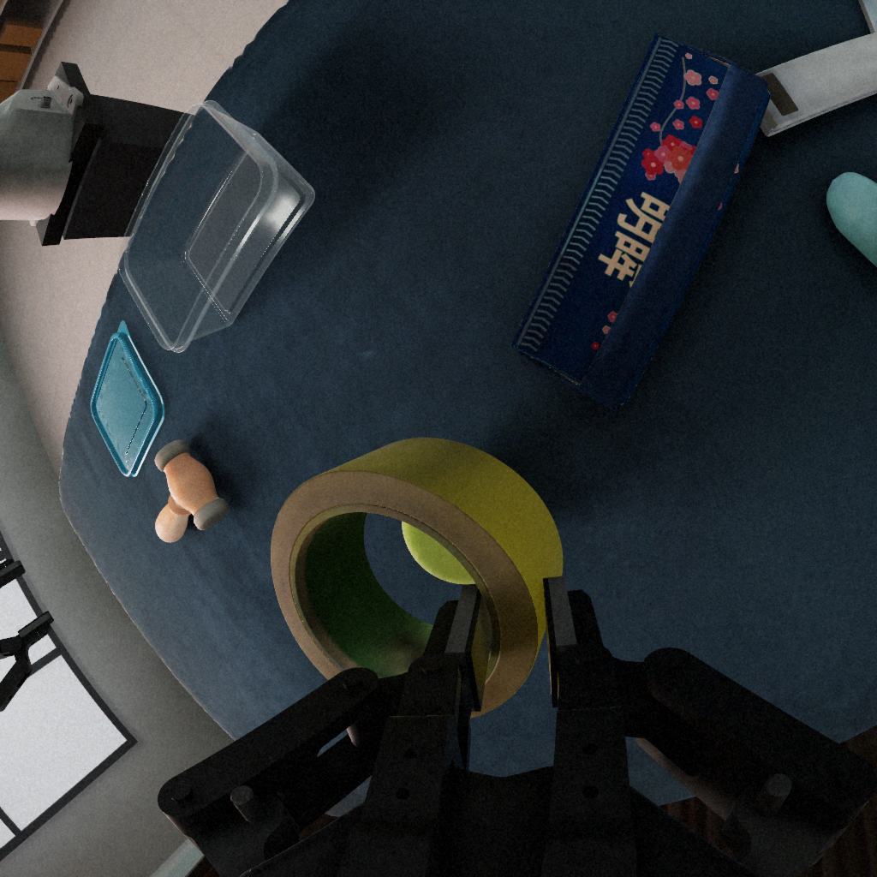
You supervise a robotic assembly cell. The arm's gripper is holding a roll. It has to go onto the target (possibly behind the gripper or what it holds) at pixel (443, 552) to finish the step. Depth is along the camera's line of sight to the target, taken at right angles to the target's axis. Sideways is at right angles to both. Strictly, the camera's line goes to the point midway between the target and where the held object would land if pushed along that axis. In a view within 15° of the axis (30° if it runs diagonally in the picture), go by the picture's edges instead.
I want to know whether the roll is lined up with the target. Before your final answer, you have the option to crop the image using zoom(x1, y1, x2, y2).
zoom(290, 370, 610, 690)
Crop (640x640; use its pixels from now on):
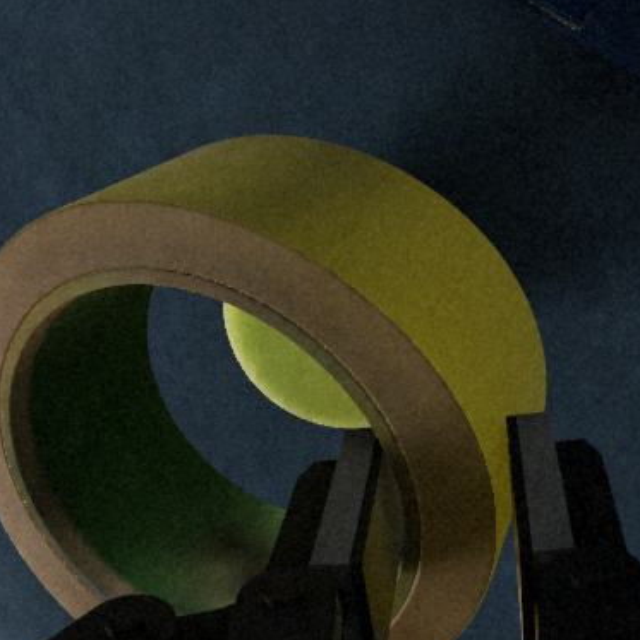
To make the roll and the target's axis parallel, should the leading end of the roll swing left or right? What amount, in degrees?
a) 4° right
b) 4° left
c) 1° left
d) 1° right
b
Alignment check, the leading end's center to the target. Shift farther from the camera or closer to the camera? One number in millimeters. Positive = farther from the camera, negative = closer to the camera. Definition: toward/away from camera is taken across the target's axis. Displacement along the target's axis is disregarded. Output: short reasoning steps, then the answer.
Leading end at (299, 372), target at (306, 364)
Gap along the axis ≈ 7.6 mm
Pushed straight on, it lands at (312, 354)
Its miss has a component of 11.9 px closer to the camera
Scale that way ≈ 3.51 px/mm
Offset = 11.9 / 3.51 = 3.4 mm
=> 3.4
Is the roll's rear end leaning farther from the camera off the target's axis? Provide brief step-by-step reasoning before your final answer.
If it were straight, the roll would be seen about 40° from end-on
It's seen about 35° from end-on
Its rear end leans 40 - 35 = 5° closer to the camera, so its leading end points farther from the camera
=> no
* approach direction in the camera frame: [0.37, -0.30, 0.88]
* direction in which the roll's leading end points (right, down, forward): [0.39, -0.20, 0.90]
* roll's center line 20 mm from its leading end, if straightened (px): (261, 425)
